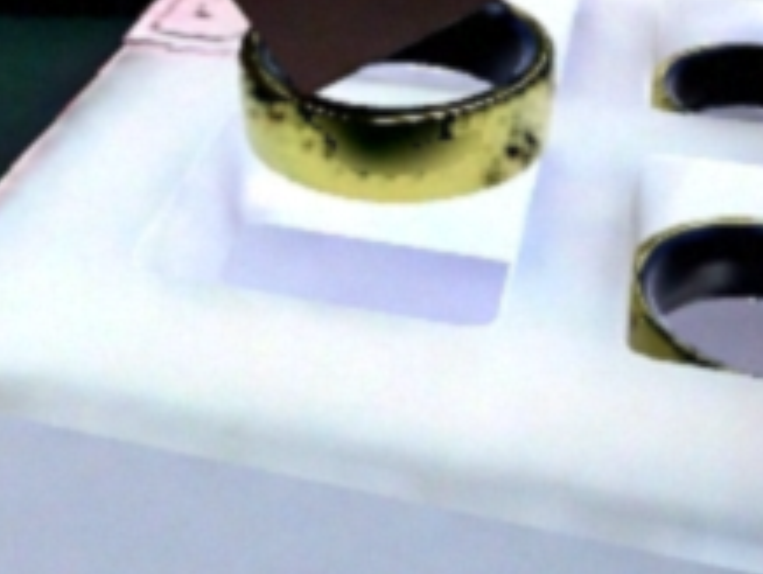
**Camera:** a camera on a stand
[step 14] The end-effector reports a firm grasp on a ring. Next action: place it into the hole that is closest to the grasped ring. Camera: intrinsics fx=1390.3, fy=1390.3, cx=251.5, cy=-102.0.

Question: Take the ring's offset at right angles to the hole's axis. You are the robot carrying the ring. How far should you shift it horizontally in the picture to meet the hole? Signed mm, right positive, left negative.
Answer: -4 mm
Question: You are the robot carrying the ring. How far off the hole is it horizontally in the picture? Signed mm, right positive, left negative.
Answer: +4 mm
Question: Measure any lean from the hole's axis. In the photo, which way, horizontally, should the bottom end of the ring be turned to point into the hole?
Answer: Left
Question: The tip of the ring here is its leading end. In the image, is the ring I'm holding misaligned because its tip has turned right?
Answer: Yes
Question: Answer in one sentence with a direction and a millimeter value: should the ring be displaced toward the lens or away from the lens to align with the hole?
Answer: It should be displaced 3 mm away from the lens.
